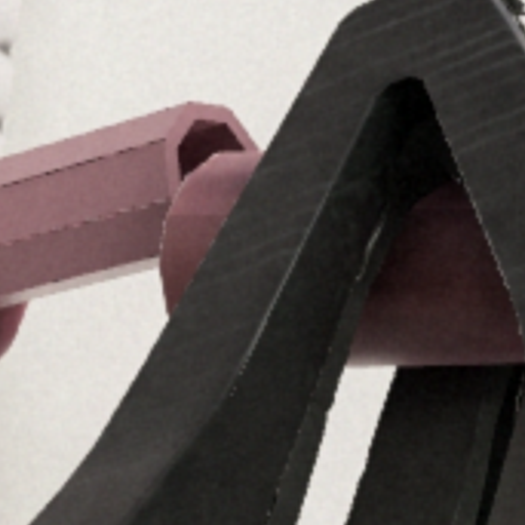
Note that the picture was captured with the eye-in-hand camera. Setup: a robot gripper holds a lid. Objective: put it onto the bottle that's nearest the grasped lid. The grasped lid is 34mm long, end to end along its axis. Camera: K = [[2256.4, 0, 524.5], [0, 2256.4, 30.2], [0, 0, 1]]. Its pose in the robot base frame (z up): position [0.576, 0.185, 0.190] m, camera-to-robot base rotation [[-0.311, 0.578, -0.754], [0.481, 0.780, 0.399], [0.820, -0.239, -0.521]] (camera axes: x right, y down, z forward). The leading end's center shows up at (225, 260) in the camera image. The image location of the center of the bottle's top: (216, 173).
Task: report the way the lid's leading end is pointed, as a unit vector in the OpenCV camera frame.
[-0.84, 0.07, 0.54]
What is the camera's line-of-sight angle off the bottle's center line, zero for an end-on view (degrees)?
50
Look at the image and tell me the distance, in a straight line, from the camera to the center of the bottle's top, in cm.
18.3 cm
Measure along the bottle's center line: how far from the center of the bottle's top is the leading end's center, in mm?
5.9 mm
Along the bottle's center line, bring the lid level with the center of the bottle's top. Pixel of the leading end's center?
(167, 274)
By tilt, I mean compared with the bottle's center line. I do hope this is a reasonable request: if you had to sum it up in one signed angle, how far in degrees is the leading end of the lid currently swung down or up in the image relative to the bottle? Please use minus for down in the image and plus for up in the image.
+9°
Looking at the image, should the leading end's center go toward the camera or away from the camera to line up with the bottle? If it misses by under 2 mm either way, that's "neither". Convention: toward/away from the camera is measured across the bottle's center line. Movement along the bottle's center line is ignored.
away
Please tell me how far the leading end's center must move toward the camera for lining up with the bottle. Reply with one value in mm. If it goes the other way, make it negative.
-8.6
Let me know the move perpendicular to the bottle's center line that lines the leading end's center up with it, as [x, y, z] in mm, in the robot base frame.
[-10.8, -1.3, 0.0]
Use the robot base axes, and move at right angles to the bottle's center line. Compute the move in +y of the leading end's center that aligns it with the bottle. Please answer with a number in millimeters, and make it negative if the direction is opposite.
-1.3
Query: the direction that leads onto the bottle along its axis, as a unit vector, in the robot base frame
[0.00, 0.00, -1.00]
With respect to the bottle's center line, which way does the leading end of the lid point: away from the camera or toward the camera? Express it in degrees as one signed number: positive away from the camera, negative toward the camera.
2
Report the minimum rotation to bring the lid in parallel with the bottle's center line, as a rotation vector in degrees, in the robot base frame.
[7, -6, 0]
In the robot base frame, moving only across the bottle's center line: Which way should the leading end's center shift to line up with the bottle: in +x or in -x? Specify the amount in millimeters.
10.8 mm -x
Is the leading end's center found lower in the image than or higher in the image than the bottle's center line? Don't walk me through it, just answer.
lower
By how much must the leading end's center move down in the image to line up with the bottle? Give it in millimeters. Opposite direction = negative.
-6.7
